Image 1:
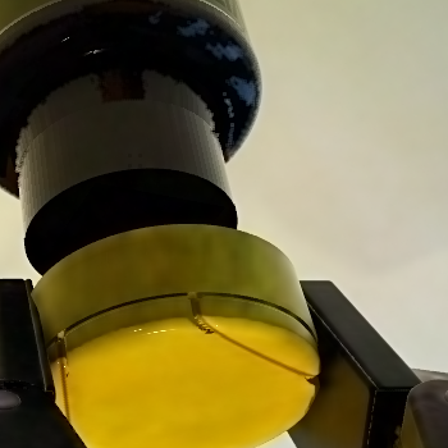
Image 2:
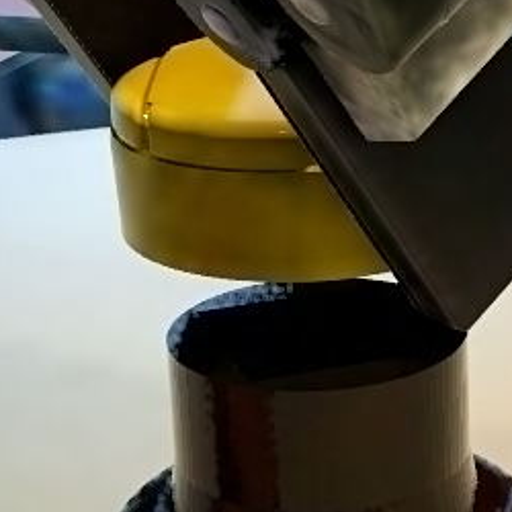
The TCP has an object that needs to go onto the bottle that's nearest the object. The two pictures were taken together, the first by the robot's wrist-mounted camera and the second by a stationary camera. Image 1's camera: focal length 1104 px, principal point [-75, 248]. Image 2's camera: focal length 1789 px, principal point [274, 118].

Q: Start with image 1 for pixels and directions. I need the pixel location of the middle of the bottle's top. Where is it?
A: [129, 236]
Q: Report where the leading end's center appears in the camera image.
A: [160, 306]
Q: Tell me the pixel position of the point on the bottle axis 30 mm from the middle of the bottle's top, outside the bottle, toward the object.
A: [159, 412]
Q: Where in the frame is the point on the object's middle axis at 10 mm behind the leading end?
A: [170, 365]
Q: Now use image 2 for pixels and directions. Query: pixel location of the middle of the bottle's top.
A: [316, 329]
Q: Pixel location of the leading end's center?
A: [305, 215]
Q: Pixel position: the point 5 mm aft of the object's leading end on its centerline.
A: [303, 171]
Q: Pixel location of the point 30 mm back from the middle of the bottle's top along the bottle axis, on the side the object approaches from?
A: [303, 56]
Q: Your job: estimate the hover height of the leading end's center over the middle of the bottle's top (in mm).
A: 11.8 mm
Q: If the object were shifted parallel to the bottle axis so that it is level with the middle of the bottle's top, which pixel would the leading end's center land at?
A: [310, 318]
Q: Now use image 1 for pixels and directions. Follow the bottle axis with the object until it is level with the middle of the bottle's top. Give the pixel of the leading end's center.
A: [148, 242]
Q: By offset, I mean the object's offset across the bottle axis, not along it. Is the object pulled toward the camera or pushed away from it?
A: pushed
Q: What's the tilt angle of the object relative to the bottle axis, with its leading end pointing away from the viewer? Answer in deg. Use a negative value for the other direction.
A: 0
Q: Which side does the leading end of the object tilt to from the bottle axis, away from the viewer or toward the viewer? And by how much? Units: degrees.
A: 0°
